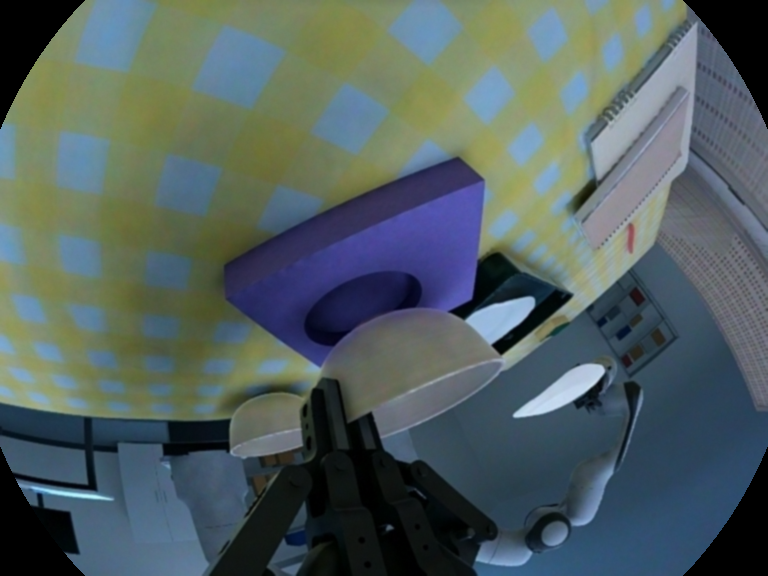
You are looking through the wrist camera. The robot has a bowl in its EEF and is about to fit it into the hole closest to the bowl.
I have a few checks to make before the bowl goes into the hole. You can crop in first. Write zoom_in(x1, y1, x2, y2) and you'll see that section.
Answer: zoom_in(240, 270, 460, 490)
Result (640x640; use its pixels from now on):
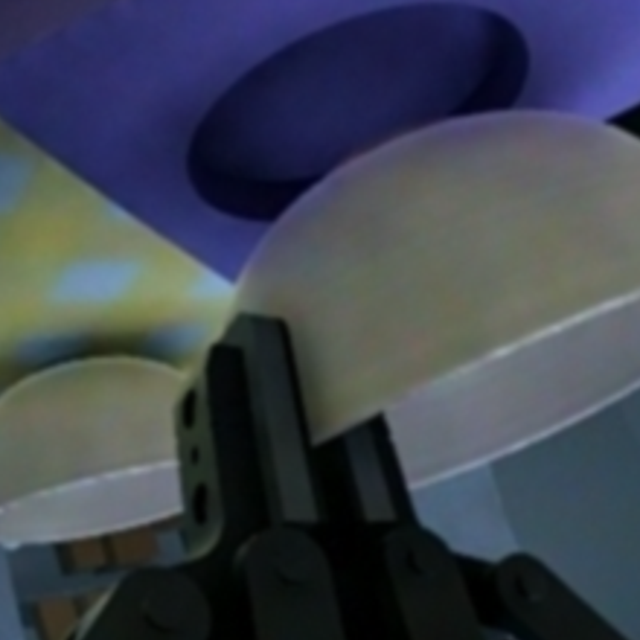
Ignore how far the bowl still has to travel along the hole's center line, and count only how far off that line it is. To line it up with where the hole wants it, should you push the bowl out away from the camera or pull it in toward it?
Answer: Pull in
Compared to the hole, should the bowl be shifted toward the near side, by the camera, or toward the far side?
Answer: Toward the near side, 4 mm.
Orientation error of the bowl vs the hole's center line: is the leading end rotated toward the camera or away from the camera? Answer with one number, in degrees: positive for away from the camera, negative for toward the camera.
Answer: 2
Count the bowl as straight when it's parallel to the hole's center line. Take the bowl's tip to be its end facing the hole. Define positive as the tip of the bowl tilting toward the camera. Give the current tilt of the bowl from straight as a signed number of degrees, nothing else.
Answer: -2
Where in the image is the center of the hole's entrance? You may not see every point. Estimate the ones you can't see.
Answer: (364, 128)
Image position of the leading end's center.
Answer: (408, 179)
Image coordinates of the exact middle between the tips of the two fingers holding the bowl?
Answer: (272, 380)
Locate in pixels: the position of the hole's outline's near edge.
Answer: (319, 29)
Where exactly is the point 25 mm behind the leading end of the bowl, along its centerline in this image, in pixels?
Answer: (451, 273)
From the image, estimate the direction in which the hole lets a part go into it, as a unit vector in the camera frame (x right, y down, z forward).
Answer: [-0.38, -0.76, 0.53]
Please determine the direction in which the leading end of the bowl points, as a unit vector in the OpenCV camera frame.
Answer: [-0.37, -0.74, 0.56]
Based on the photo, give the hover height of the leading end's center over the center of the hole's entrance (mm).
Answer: 15
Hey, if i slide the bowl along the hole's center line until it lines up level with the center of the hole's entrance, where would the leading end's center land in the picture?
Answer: (385, 128)
